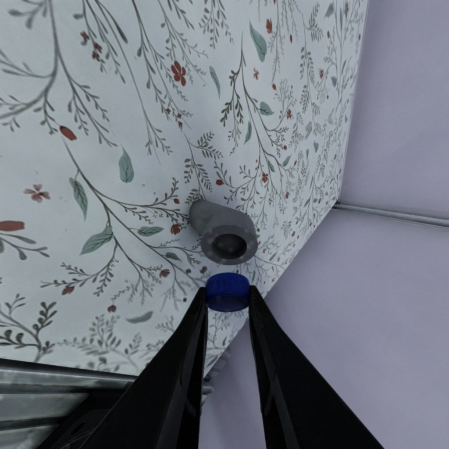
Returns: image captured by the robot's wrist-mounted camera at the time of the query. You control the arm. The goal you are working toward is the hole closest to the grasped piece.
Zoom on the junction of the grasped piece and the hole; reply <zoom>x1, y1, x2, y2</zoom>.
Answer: <zoom>150, 180, 270, 300</zoom>
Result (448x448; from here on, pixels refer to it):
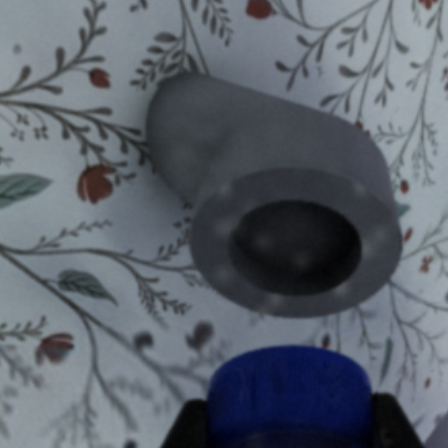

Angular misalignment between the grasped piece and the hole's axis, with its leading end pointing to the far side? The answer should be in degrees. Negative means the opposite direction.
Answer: -2

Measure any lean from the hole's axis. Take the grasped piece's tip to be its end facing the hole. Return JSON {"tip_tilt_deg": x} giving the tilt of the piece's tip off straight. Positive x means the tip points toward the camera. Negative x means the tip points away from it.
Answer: {"tip_tilt_deg": 2}

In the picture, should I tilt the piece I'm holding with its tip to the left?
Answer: No

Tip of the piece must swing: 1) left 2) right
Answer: 2
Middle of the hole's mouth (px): [294, 251]
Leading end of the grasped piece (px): [289, 391]
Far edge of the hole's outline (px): [292, 296]
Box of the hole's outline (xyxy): [227, 200, 361, 296]
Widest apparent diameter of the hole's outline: 135 px
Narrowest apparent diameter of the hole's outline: 96 px
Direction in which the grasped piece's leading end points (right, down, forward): [-0.01, -0.63, 0.78]
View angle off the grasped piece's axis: 62 degrees
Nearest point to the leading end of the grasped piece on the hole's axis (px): [289, 389]
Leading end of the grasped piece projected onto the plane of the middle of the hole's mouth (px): [294, 253]
